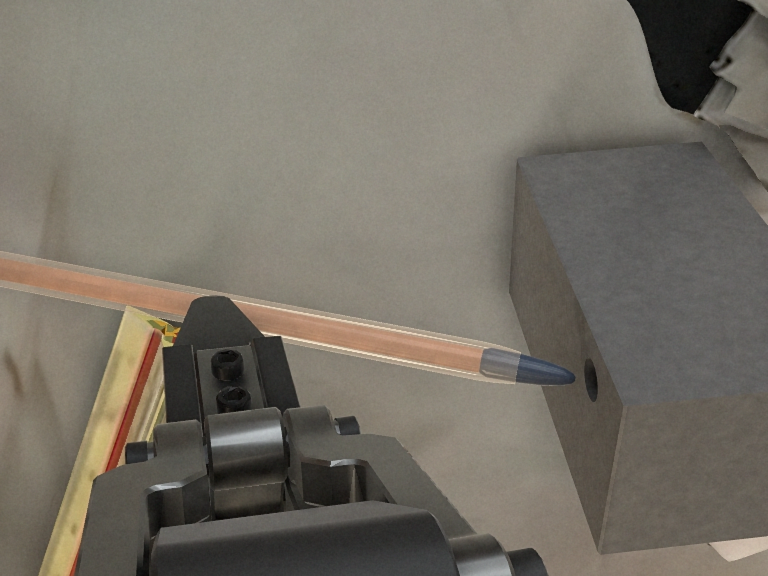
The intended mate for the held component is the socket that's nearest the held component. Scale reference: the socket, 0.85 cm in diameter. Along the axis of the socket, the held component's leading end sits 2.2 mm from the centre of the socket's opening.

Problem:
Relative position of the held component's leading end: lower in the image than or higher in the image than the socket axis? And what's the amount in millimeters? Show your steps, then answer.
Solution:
Leading end at (575, 379), socket at (590, 379)
Gap along the axis ≈ 2.2 mm
Pushed straight in, it lands at (586, 378)
Its miss has a component of 2.1 px toward the top of the picture
Scale that way ≈ 5.23 px/mm
Offset = 2.1 / 5.23 = 0.4 mm
=> Higher, 0.4 mm

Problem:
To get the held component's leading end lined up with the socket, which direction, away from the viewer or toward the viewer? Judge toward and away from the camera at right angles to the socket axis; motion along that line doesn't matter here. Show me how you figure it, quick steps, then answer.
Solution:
Leading end at (575, 379), socket at (590, 379)
Gap along the axis ≈ 2.2 mm
Pushed straight in, it lands at (586, 378)
Its miss has a component of 4.2 px away from the viewer
Scale that way ≈ 1.4 px/mm
Offset = 4.2 / 1.4 = 3.0 mm
=> Toward

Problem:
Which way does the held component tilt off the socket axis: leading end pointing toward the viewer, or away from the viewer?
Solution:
Toward

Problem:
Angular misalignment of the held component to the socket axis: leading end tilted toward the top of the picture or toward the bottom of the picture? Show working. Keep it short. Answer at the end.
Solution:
Leading end at (575, 379)
50 mm back along its center line: (329, 332)
If it were straight, that would be at (318, 404)
The difference has a component of 73.4 px toward the top of the picture
At about 5.06 px/mm, that's 73.4 / 5.06 = 14.5 mm
Its tail end leans asin(14.5 / 50) = 17° that way, so its leading end points toward the bottom of the picture
=> Down

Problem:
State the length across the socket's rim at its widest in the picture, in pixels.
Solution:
45 px

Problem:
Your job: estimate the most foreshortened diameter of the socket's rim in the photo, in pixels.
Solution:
12 px

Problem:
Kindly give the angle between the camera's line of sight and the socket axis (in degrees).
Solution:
75°

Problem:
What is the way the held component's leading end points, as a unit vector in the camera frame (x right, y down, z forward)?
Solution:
[0.97, 0.17, -0.19]
